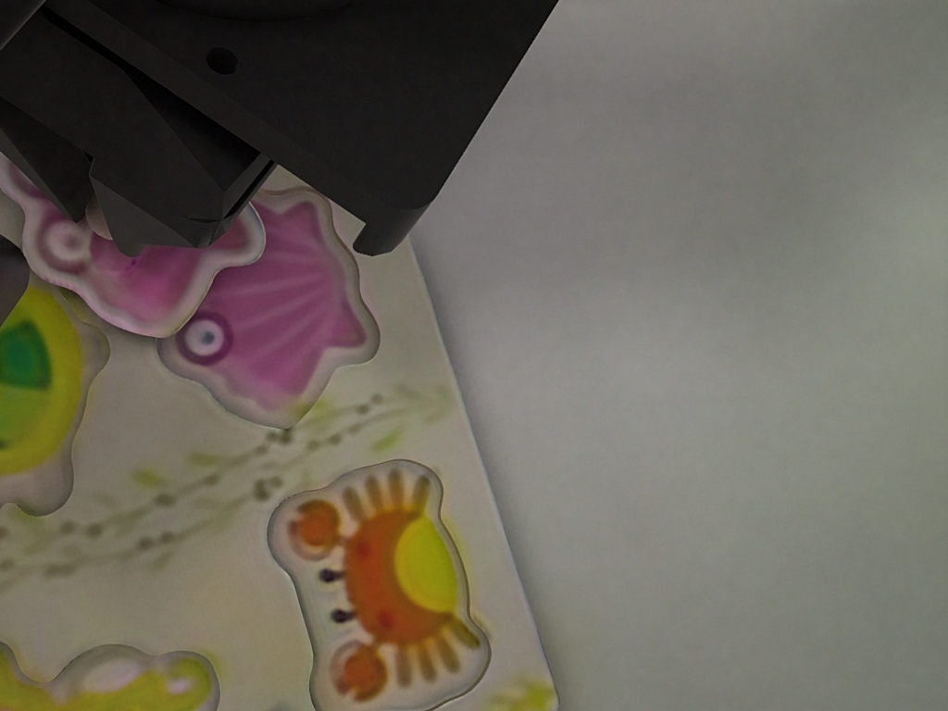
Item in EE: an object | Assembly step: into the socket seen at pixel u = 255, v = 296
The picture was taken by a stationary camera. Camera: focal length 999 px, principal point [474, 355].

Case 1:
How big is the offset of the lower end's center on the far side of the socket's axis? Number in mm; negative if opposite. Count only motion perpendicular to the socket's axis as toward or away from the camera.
21.6
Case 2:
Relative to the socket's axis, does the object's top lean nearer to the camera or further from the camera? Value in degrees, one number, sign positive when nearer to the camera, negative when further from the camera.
19
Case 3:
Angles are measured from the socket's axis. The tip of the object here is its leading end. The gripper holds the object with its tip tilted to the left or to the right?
The tip is tilted to the right.
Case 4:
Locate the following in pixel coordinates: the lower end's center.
[130, 193]
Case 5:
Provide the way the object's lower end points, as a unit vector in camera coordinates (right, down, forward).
[-0.08, -0.13, 0.99]
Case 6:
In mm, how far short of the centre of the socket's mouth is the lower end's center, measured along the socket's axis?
19.7 mm
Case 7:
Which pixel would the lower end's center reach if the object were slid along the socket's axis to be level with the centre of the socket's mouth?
[139, 223]
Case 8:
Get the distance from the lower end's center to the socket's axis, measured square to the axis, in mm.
33.2
